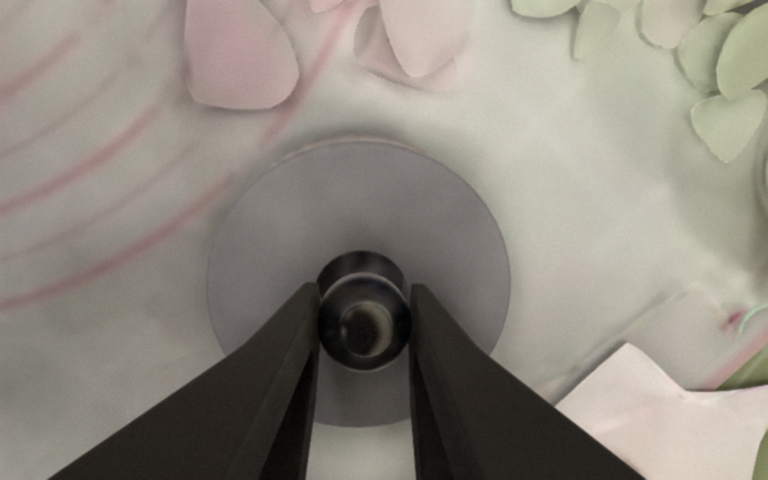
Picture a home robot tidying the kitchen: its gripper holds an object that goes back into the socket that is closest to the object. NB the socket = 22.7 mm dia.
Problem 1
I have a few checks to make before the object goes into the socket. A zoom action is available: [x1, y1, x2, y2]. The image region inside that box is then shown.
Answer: [250, 180, 550, 480]
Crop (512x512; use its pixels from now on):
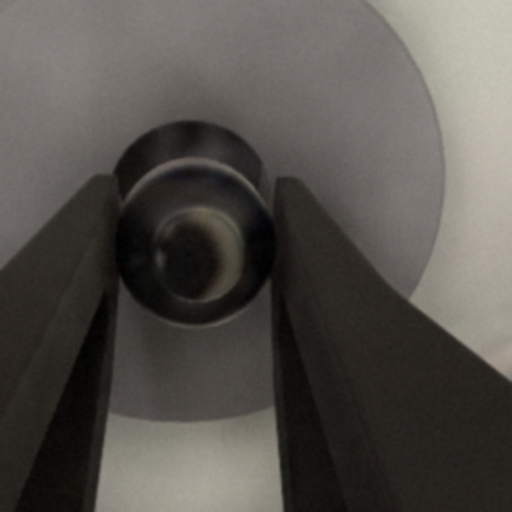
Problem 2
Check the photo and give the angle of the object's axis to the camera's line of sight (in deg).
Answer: 4°
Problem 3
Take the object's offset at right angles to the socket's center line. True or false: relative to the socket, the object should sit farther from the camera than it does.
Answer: False
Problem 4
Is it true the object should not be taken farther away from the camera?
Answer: Yes
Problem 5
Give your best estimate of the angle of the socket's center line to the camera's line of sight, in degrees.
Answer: 21°
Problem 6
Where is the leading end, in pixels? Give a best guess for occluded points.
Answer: (193, 233)
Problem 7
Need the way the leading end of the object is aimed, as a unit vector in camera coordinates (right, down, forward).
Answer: [-0.06, 0.07, 1.00]
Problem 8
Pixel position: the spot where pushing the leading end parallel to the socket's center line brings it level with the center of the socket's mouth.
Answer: (192, 221)
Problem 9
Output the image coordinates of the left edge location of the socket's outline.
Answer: (108, 203)
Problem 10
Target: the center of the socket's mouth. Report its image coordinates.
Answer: (189, 197)
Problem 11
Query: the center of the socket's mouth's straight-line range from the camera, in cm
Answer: 12.8 cm
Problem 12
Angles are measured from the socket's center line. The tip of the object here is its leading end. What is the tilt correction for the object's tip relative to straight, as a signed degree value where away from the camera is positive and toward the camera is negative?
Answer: -19°
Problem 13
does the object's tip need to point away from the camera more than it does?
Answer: no
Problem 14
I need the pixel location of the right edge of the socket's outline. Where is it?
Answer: (270, 192)
